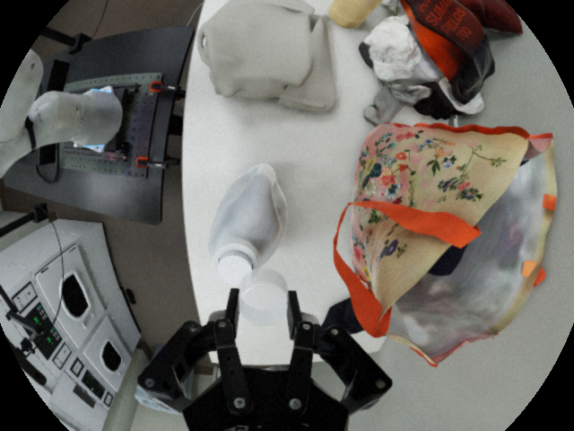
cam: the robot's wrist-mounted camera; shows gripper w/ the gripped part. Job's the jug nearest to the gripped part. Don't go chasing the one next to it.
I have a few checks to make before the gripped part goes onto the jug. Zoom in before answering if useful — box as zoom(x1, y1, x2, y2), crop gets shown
zoom(190, 230, 330, 370)
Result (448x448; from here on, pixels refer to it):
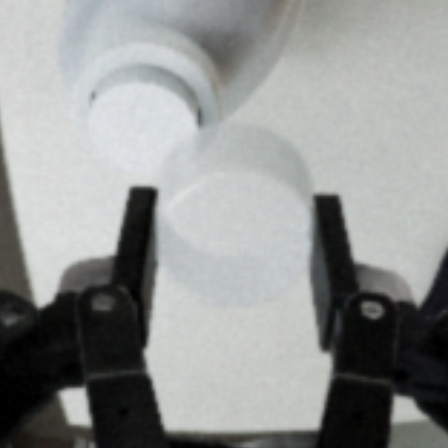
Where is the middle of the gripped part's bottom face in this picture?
(234, 193)
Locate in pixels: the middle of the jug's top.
(142, 130)
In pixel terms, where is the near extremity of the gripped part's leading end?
(243, 121)
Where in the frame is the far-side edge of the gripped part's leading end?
(226, 258)
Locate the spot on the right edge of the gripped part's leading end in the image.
(313, 200)
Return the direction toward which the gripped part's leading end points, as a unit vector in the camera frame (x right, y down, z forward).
[-0.11, -0.15, 0.98]
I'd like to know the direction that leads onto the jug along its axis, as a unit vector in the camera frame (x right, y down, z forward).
[-0.11, -0.32, 0.94]
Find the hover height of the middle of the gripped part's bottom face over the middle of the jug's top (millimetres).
51.1 mm
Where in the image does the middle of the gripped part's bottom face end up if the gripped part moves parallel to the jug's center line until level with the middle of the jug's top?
(232, 102)
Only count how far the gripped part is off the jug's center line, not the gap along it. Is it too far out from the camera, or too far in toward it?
Too far in toward the camera, 15.8 mm.
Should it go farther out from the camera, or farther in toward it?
Farther out from the camera, 15.8 mm.
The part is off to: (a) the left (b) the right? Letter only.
b
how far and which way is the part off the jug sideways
31.0 mm right
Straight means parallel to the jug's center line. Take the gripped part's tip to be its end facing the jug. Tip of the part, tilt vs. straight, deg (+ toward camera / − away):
-9.6°
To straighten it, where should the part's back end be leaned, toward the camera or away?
It should be leaned away from the camera.
